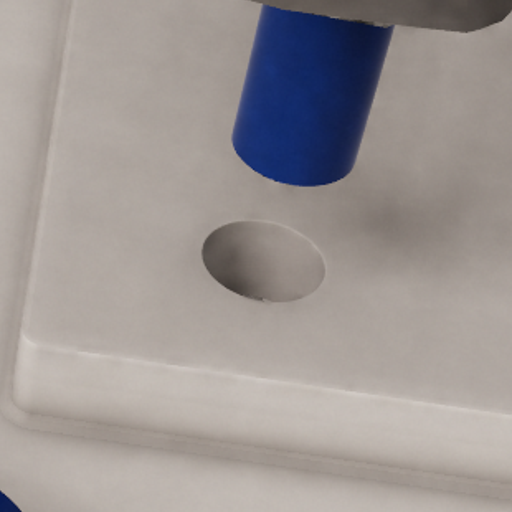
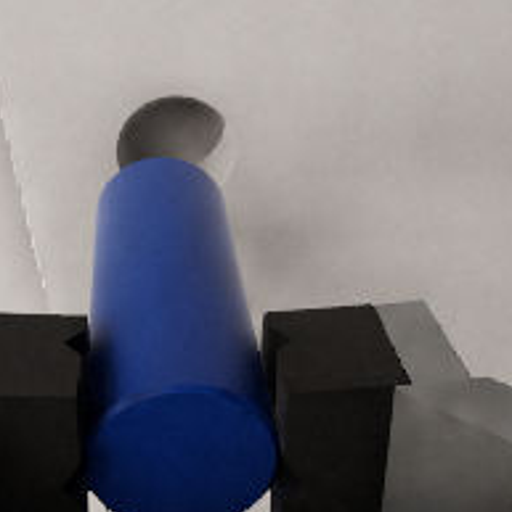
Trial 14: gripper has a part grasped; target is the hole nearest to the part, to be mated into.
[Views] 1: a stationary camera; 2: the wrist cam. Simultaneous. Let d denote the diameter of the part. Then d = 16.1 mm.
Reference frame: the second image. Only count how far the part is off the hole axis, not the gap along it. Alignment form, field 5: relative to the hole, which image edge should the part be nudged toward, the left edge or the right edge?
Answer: Right edge
